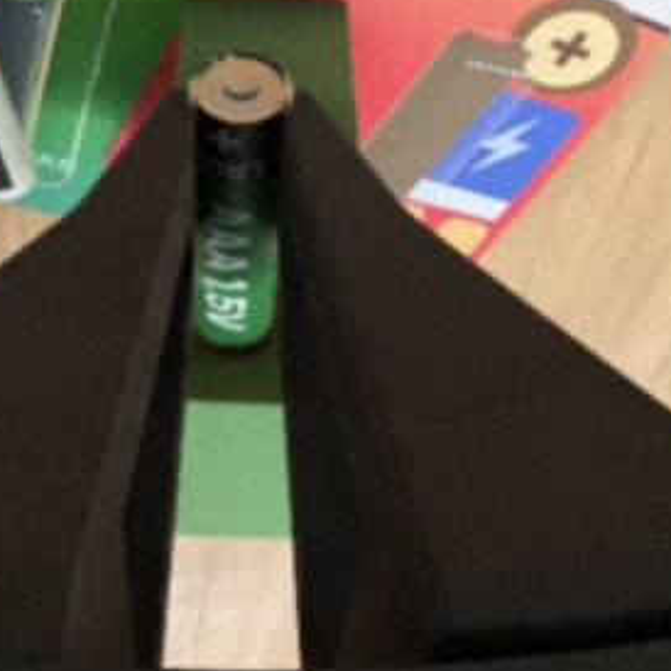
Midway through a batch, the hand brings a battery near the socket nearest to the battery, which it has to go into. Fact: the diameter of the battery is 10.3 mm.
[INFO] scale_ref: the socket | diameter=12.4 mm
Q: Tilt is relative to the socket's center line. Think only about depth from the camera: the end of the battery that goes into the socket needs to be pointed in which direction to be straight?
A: Toward the camera

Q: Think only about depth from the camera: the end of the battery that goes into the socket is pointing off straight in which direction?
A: Away from the camera

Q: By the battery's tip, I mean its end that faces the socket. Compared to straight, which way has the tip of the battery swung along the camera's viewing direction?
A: Away from the camera
